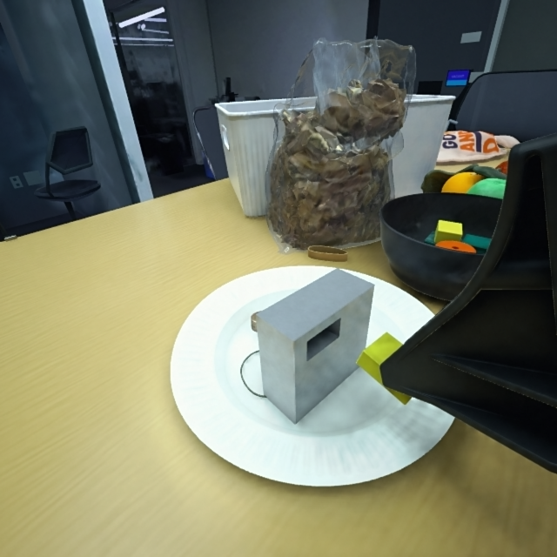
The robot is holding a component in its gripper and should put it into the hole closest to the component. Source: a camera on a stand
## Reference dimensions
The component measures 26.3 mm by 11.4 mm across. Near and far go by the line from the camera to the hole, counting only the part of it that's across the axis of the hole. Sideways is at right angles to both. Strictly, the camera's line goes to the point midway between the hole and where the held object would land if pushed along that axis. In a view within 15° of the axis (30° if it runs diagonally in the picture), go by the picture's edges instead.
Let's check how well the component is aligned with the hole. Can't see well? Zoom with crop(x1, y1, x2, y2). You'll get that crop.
crop(290, 260, 430, 400)
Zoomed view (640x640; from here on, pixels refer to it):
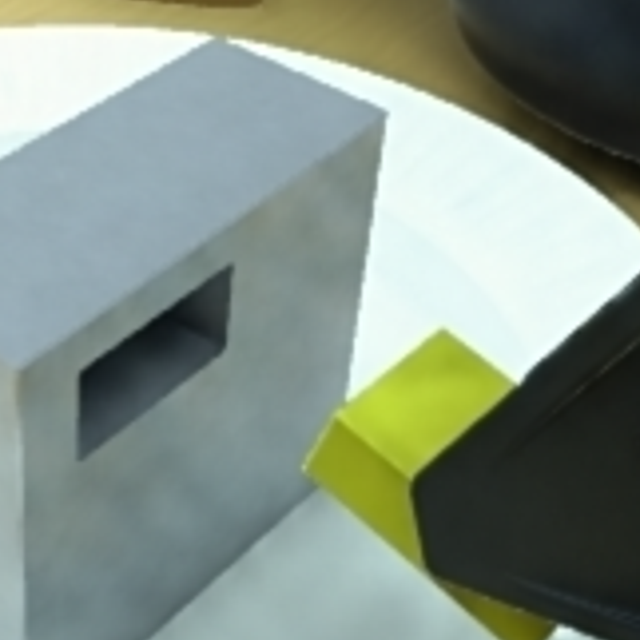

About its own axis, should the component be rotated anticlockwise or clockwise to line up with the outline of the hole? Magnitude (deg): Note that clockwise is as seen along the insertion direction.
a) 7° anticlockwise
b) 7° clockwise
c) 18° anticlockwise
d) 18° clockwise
a

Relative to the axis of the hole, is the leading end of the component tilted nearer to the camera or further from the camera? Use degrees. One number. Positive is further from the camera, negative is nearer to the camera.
-11

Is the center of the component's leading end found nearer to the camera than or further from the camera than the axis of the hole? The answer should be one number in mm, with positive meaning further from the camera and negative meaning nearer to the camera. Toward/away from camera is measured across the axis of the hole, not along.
1.4

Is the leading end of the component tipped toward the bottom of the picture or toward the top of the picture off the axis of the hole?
Up

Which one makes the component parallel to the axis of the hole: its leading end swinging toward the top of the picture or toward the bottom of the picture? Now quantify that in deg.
Down, 9°

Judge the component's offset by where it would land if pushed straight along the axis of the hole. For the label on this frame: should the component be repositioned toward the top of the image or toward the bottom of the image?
Bottom

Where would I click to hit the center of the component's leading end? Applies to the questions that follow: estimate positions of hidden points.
(373,394)

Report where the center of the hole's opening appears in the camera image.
(157,360)

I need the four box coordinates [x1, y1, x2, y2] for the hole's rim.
[77, 260, 233, 464]

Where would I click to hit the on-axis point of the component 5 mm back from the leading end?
(405,421)

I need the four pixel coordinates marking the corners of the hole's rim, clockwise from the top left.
(77,371), (233,260), (226,350), (77,464)

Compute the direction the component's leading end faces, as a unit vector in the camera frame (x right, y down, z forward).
[-0.67, -0.56, 0.49]

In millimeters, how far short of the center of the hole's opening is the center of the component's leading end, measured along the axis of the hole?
27.4 mm

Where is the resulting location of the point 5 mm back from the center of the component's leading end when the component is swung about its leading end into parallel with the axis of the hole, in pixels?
(407,414)

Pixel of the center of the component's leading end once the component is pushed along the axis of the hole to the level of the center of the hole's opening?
(202,294)
